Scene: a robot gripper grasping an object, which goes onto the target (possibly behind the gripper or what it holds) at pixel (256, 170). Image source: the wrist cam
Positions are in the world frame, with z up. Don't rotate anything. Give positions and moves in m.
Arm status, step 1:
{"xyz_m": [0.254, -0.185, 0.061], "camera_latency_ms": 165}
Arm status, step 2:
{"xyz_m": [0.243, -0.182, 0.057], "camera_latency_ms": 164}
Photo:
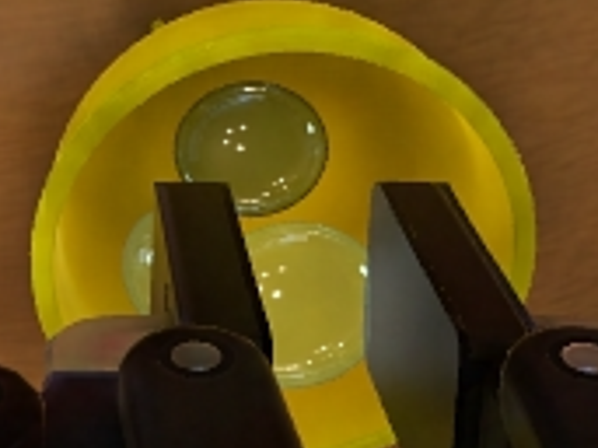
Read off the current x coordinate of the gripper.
0.243 m
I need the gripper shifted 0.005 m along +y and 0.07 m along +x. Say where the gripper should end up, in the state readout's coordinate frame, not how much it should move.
[0.313, -0.177, 0.057]
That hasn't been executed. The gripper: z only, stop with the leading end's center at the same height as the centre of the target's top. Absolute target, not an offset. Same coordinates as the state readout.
[0.243, -0.182, 0.022]
